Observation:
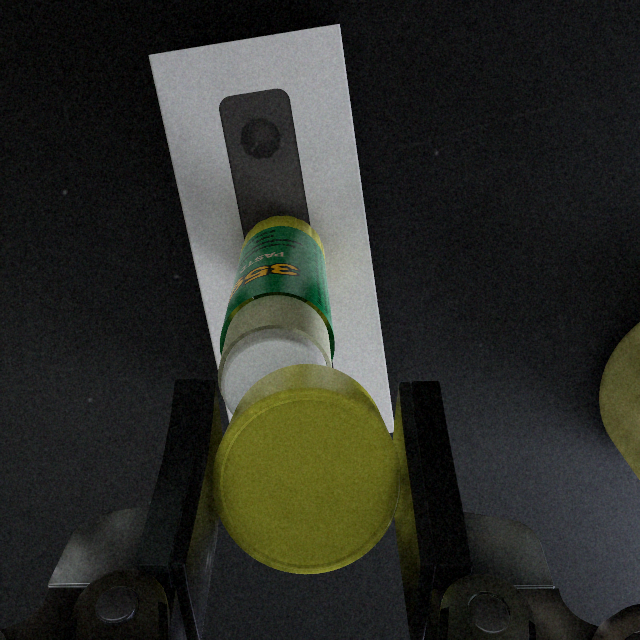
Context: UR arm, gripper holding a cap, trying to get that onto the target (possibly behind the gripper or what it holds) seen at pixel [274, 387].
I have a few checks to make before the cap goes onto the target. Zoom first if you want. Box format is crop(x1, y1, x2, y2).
crop(130, 260, 510, 640)
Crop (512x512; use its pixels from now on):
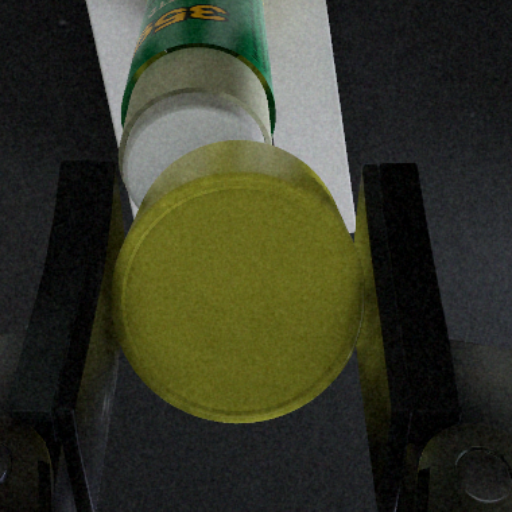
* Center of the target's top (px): [195, 172]
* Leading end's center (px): [238, 244]
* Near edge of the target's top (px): [195, 103]
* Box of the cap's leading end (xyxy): [133, 139, 343, 347]
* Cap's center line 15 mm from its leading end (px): [238, 270]
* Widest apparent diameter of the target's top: 147 px
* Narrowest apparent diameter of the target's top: 132 px
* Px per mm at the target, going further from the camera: 5.3
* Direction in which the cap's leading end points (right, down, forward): [-0.02, -0.07, 1.00]
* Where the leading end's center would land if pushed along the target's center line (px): [236, 160]
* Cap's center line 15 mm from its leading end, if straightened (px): [239, 301]

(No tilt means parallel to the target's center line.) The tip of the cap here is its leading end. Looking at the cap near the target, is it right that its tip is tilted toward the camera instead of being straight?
No

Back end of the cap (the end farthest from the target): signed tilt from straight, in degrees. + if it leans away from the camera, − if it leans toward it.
-16.5°

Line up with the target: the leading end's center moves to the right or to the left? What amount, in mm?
7.0 mm left

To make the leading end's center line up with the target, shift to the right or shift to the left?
Left

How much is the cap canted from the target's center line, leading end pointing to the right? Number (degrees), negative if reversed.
1.1

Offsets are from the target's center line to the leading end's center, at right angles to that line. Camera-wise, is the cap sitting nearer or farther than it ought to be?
nearer
